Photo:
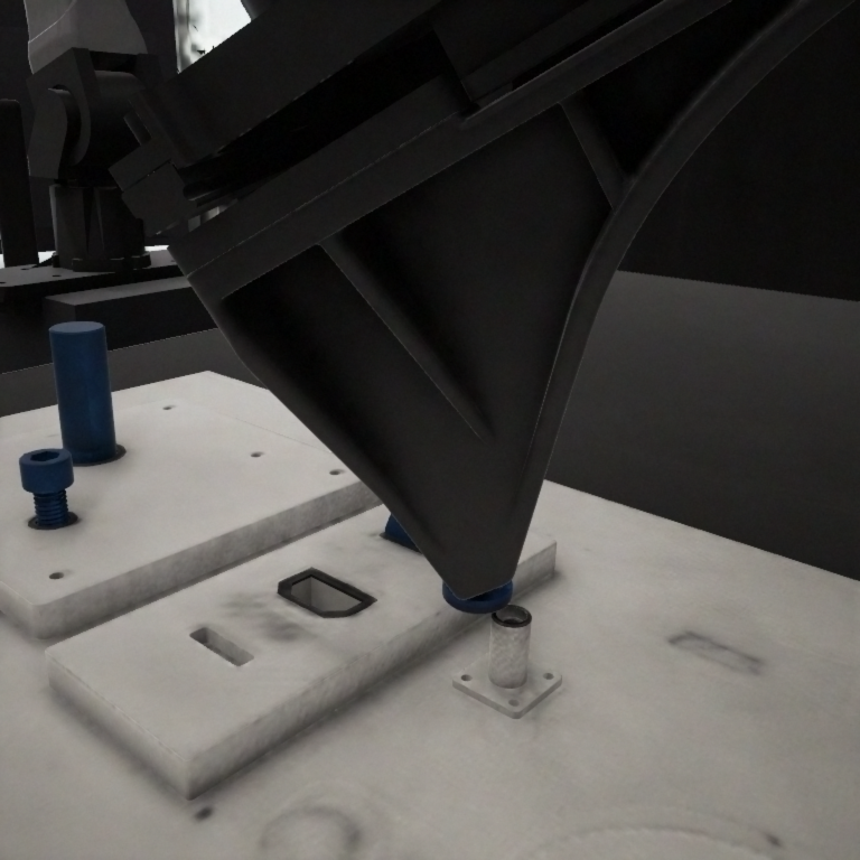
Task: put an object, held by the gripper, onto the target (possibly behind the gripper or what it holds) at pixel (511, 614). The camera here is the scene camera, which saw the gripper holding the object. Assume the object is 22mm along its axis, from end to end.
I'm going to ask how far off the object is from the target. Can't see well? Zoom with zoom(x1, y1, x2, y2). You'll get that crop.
zoom(370, 520, 560, 710)
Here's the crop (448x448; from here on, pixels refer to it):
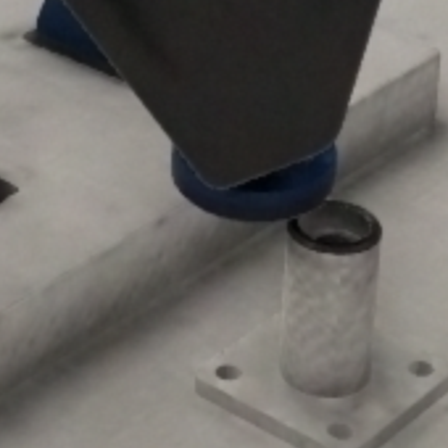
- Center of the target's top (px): [334, 223]
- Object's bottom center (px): [253, 176]
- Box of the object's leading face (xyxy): [171, 130, 335, 226]
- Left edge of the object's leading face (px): [171, 170]
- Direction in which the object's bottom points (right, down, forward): [-0.02, 0.91, 0.42]
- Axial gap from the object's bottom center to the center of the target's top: 3.6 mm
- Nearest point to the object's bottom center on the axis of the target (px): [337, 187]
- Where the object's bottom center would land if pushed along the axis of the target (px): [251, 212]

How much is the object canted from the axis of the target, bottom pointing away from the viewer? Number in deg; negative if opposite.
5

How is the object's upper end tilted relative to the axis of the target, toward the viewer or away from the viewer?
Toward

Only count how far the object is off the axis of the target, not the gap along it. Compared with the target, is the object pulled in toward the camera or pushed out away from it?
Pushed out

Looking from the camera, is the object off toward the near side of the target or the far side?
Far side

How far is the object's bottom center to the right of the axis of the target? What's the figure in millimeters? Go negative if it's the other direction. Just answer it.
-7.4
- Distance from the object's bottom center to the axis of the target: 7.4 mm
